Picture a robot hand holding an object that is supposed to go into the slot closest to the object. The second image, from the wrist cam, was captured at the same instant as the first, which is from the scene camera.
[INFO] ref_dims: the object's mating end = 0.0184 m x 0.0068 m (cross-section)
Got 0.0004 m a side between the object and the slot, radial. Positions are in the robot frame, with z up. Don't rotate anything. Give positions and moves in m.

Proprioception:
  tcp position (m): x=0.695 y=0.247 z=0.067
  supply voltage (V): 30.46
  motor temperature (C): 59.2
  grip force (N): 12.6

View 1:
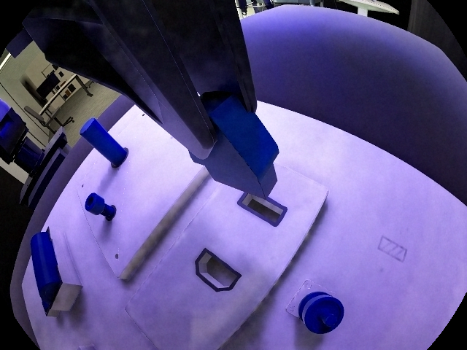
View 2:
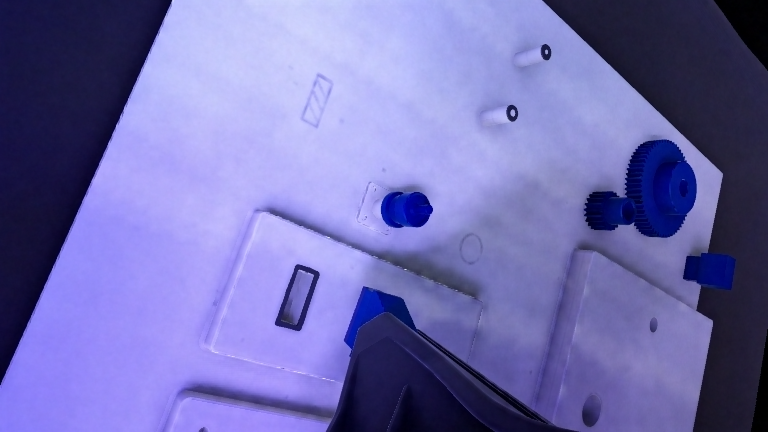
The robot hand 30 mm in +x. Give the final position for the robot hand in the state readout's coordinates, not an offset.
x=0.725 y=0.247 z=0.067
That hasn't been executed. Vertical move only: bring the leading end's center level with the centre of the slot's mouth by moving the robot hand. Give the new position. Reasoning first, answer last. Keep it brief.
Now at x=0.695 y=0.247 z=0.067
Move by x=0.000 y=0.000 z=-0.035
x: 0.695 + 0.000 = 0.695
y: 0.247 + 0.000 = 0.247
z: 0.067 - 0.035 = 0.032
Final answer: x=0.695 y=0.247 z=0.032
